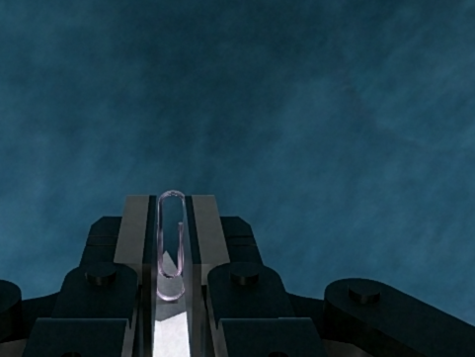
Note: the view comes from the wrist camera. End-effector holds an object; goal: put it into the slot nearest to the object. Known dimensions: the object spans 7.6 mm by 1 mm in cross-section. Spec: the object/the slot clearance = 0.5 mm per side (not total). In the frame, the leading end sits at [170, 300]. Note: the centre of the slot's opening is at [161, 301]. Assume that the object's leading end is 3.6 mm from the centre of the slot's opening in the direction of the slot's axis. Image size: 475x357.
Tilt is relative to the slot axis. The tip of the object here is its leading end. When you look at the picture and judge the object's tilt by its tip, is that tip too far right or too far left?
The tip is too far left.
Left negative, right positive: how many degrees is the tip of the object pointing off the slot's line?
-5°
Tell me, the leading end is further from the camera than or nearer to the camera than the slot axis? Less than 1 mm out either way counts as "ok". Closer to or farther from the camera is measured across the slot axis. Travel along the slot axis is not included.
nearer
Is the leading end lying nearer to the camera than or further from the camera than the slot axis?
nearer
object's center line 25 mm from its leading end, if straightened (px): [160, 206]
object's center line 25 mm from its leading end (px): [170, 206]
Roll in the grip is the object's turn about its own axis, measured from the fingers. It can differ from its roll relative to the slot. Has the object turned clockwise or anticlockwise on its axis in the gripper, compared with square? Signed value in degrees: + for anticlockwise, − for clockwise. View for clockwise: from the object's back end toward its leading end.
+1
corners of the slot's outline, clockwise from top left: [144, 300], [179, 298], [179, 303], [144, 305]
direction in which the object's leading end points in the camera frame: [0.00, 0.93, 0.37]
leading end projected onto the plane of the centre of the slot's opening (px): [171, 313]
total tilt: 5°
